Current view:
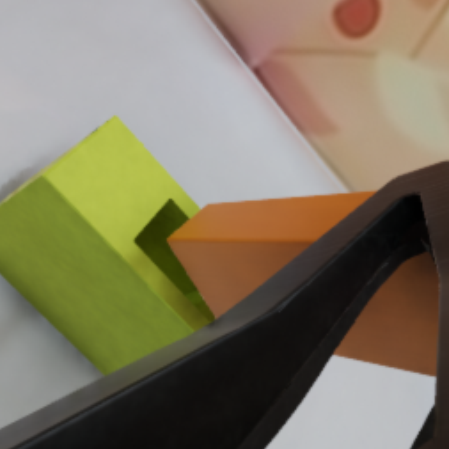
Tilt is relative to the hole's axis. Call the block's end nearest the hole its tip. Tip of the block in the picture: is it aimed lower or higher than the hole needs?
higher

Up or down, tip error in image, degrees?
Up 12°

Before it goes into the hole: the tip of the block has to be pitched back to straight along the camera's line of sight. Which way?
Toward the lens

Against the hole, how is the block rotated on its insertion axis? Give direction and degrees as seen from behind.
Clockwise 7°

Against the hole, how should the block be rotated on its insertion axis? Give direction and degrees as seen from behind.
Anticlockwise 7°

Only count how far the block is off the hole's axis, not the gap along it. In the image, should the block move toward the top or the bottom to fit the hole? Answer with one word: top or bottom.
top

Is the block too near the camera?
Yes
